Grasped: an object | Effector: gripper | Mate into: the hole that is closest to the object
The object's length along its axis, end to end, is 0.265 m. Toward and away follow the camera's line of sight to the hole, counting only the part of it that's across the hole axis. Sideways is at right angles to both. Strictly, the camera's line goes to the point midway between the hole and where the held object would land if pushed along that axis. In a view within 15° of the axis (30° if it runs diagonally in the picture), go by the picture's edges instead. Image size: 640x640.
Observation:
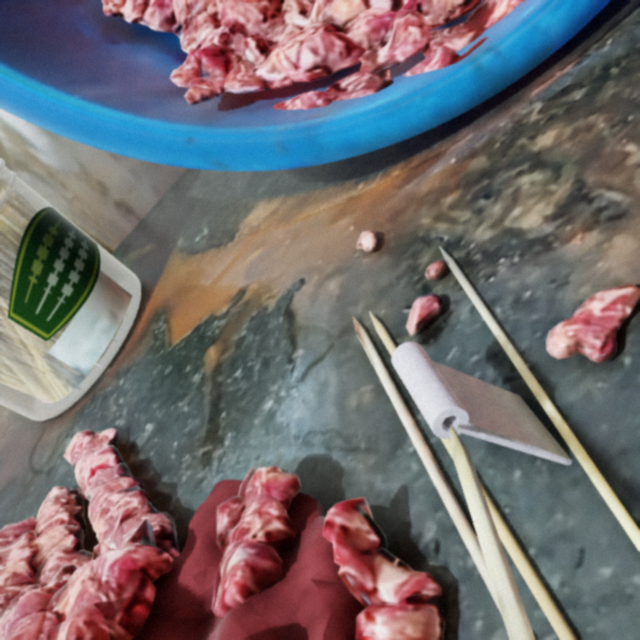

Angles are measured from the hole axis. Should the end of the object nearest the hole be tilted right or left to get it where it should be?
left
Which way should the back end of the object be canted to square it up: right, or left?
It should be canted right.
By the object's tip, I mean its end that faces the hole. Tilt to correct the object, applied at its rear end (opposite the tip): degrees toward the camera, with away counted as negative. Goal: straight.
-14°
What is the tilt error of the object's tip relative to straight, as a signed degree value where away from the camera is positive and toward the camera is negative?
+14°
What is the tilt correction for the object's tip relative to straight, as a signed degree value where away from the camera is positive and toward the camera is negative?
-14°
